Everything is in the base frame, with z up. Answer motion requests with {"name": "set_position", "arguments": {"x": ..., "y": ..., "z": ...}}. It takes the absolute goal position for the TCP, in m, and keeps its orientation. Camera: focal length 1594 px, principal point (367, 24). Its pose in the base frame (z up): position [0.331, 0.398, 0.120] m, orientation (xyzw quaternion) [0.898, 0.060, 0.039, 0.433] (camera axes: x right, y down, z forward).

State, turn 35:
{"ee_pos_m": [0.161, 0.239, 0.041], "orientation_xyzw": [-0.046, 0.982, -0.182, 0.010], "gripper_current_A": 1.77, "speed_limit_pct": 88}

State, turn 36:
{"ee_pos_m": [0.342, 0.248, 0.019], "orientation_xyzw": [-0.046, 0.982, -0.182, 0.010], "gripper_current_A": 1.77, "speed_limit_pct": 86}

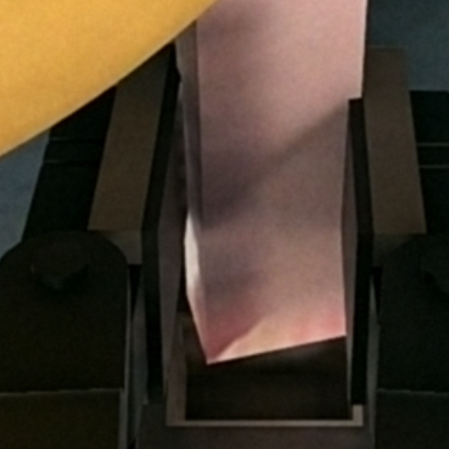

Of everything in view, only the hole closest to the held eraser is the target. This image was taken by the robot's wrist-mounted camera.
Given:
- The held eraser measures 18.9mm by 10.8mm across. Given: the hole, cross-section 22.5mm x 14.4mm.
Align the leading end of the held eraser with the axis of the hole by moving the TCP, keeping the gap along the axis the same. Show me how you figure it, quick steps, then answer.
Now at [0.342, 0.248, 0.019]
Move by [0.000, 0.000, 0.006]
x: 0.342 + 0.000 = 0.342
y: 0.248 + 0.000 = 0.248
z: 0.019 + 0.006 = 0.025
=> {"name": "set_position", "arguments": {"x": 0.342, "y": 0.248, "z": 0.025}}

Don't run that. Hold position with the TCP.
{"name": "set_position", "arguments": {"x": 0.342, "y": 0.248, "z": 0.019}}

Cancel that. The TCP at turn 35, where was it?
[0.161, 0.239, 0.041]
